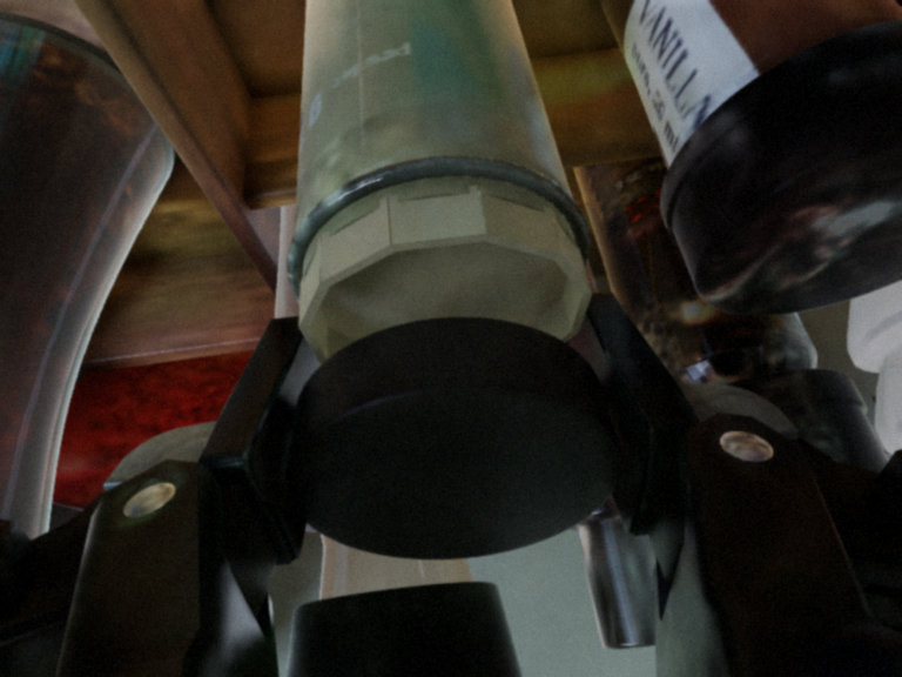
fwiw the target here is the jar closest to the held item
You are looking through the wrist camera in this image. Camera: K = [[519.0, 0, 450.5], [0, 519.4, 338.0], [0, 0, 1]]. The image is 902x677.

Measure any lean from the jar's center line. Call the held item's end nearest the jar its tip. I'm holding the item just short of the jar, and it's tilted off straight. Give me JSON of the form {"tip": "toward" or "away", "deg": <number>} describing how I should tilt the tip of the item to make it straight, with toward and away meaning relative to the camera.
{"tip": "toward", "deg": 15}
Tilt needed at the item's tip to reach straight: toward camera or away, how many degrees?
Toward, 15°
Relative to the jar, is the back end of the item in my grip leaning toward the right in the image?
No
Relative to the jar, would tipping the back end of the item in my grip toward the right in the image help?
Yes
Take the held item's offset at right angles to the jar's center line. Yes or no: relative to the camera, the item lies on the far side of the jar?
Yes
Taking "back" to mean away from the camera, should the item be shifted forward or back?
forward
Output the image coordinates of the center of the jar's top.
(447, 329)
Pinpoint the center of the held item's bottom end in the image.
(450, 427)
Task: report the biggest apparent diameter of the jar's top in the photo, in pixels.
288 px
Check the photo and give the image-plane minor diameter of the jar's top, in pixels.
150 px
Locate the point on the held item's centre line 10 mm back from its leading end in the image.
(454, 482)
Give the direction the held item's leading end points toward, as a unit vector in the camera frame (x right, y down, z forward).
[-0.06, -0.71, 0.70]
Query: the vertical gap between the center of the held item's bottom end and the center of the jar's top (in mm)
11 mm
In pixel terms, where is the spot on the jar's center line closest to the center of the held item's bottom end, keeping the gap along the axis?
(456, 395)
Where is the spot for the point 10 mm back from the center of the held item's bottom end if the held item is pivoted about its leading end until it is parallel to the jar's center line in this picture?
(457, 488)
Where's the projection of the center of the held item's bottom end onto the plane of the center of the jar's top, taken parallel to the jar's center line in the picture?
(444, 367)
